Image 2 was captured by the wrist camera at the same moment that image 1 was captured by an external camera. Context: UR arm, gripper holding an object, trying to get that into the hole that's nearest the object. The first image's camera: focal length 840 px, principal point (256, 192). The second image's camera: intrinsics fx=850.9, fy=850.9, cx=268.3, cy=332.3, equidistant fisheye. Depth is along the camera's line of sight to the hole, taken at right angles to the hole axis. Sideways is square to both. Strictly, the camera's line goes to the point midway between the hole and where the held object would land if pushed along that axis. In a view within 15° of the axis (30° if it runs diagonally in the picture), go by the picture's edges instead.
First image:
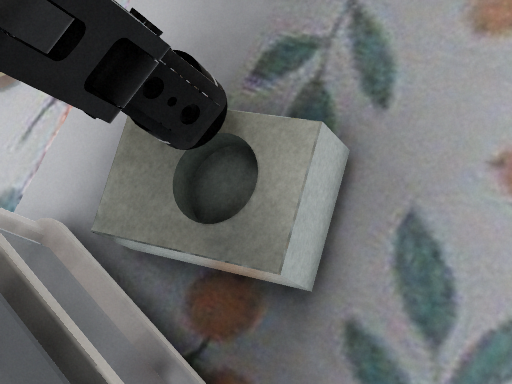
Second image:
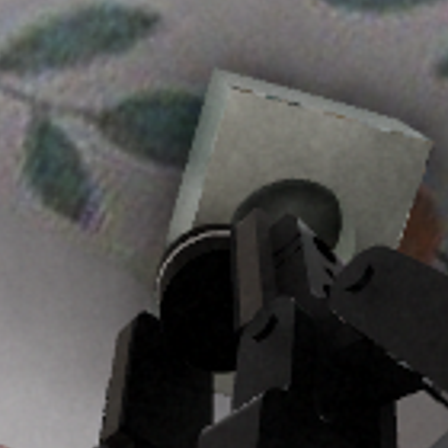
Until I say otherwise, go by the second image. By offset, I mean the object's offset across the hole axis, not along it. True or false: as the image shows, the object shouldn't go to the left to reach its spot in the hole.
True
